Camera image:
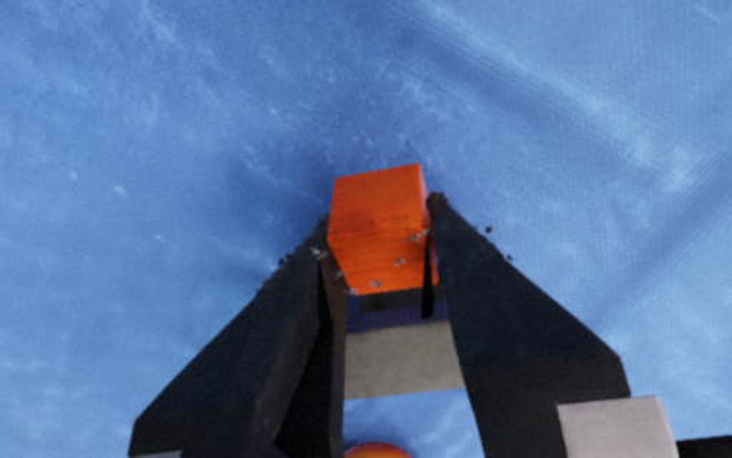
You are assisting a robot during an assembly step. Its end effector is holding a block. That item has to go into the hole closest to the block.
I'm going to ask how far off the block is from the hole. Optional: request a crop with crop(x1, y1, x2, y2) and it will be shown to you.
crop(310, 170, 550, 410)
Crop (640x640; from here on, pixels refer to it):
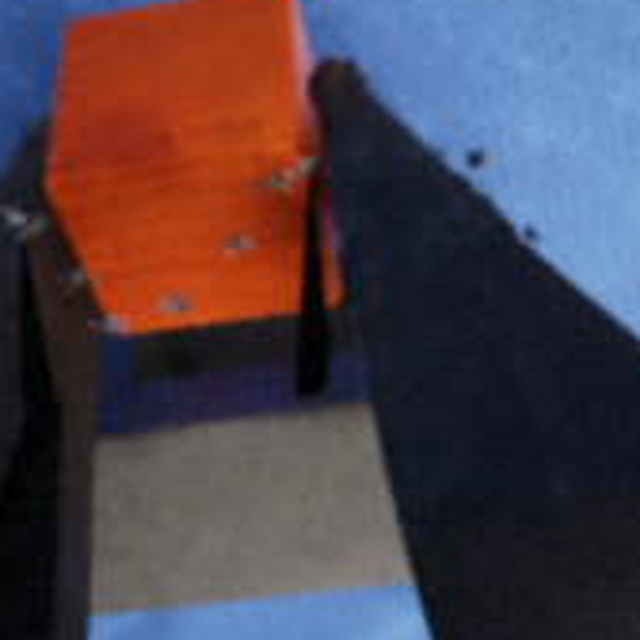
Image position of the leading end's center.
[226, 236]
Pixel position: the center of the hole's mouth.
[246, 294]
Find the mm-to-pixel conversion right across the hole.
8.3
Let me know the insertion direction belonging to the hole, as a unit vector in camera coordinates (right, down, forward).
[0.26, 0.82, 0.51]
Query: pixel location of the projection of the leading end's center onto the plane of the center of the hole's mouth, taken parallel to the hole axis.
[254, 329]
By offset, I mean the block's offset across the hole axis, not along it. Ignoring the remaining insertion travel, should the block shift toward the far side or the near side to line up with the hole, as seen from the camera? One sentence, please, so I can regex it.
It should shift toward the far side.
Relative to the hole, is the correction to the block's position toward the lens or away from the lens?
Away from the lens
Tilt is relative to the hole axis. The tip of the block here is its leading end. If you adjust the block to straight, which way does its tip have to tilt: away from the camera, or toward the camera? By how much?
Toward the camera, 12 degrees
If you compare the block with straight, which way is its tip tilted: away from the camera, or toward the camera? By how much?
Away from the camera, 12 degrees
